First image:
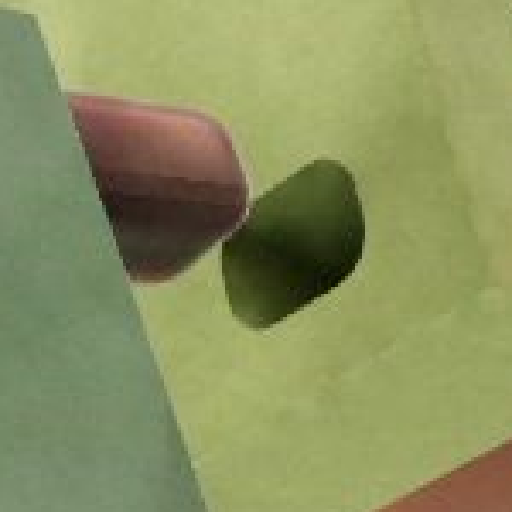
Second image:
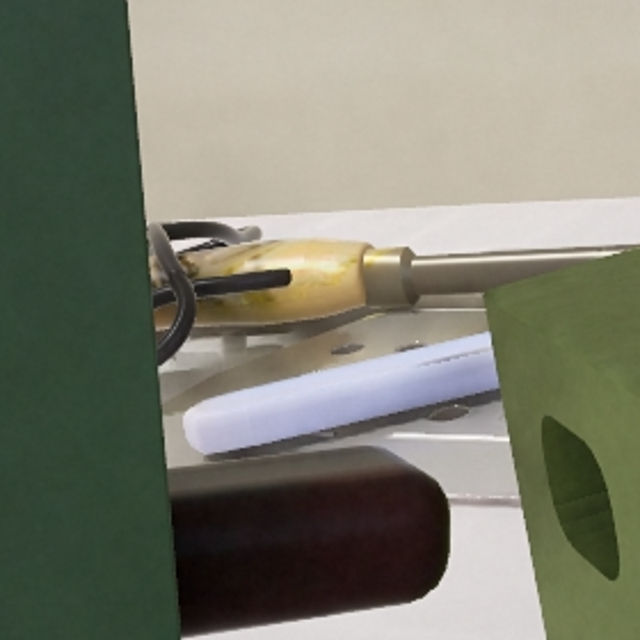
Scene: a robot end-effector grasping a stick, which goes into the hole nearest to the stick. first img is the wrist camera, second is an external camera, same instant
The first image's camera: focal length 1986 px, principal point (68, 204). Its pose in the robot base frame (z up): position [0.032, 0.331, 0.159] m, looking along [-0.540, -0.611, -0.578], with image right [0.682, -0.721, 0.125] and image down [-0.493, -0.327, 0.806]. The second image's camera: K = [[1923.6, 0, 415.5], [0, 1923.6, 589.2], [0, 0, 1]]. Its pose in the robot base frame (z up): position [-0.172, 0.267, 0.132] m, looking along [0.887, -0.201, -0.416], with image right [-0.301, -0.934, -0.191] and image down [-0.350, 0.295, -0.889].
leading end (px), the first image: (204, 201)
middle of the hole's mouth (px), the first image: (290, 244)
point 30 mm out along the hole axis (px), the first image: (4, 106)
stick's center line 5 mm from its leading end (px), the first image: (154, 196)
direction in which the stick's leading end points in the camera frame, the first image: [0.76, 0.08, 0.65]
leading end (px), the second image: (428, 517)
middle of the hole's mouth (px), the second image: (579, 497)
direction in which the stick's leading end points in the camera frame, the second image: [0.91, -0.14, 0.40]
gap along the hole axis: 11.7 mm
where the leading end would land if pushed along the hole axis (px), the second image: (569, 473)
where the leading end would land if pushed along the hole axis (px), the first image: (307, 251)
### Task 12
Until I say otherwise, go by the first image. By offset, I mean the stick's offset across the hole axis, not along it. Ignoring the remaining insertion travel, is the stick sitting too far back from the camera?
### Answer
No.
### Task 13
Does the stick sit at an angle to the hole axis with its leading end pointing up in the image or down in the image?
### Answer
up
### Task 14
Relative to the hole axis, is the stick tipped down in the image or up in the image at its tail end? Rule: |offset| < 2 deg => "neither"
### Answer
down
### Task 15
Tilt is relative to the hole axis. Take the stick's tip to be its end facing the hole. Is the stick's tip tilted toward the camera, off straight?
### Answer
No.
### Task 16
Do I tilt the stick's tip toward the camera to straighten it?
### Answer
Yes.
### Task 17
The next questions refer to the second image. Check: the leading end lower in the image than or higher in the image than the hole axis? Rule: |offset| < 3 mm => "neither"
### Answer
neither
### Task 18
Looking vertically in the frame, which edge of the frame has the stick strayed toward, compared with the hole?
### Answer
The top edge
